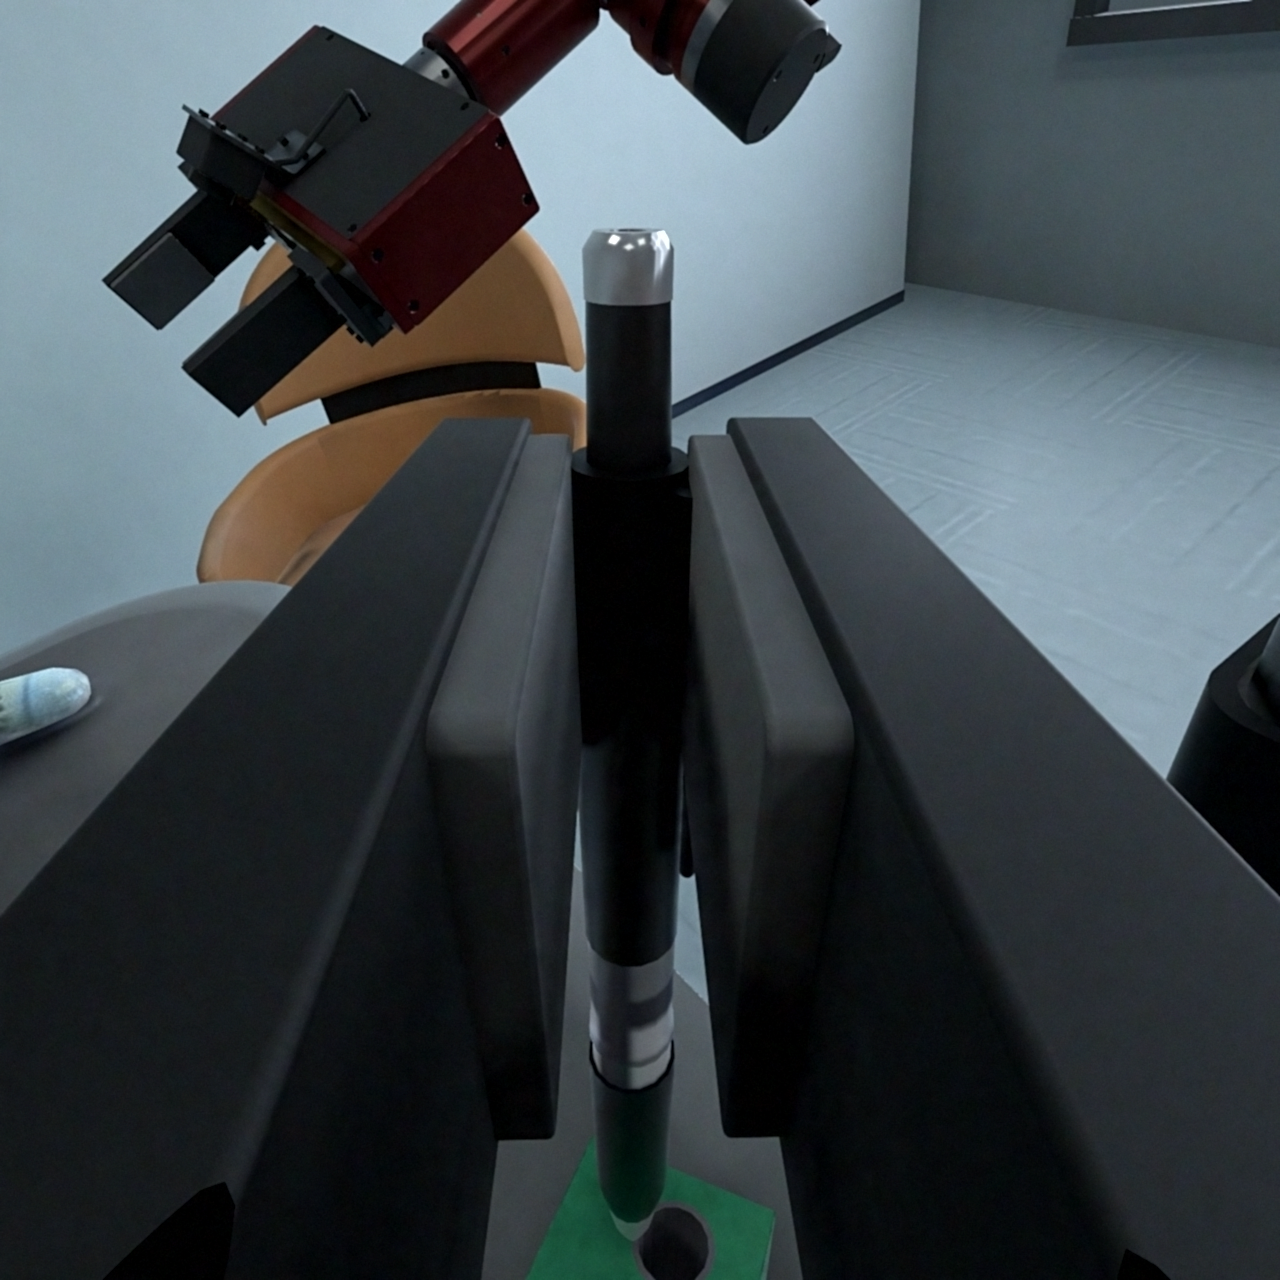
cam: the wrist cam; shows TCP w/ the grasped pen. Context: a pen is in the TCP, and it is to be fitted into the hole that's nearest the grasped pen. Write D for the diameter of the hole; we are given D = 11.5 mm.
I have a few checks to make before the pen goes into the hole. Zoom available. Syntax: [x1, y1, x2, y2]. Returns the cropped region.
[520, 960, 840, 1280]
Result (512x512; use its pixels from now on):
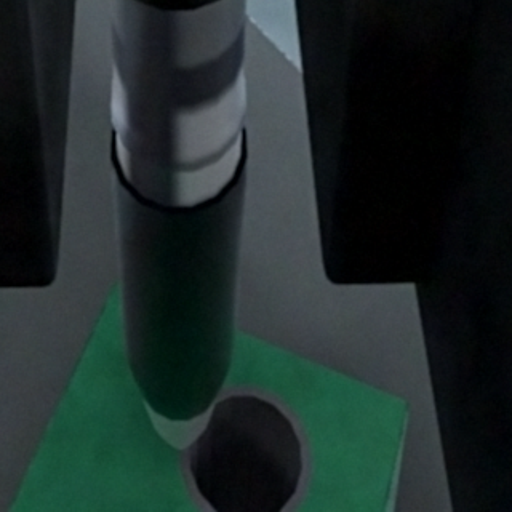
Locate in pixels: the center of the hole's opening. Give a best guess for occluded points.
(245, 455)
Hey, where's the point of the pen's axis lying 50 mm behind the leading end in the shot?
(179, 158)
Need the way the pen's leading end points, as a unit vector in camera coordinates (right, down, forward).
[0.00, 0.85, 0.53]
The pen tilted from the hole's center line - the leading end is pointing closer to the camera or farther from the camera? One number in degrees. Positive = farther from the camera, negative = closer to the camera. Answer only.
8
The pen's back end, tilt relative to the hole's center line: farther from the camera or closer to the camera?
Closer
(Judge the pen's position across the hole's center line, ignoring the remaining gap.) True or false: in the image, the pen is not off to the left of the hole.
False
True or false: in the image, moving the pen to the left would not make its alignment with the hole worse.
False
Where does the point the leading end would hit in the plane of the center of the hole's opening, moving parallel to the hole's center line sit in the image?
(179, 460)
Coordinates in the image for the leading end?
(180, 435)
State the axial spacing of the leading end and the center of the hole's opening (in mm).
4.2 mm
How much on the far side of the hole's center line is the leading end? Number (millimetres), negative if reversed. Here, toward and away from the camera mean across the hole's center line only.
-0.9
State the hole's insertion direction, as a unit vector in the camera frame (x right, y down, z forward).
[-0.02, 0.91, 0.40]
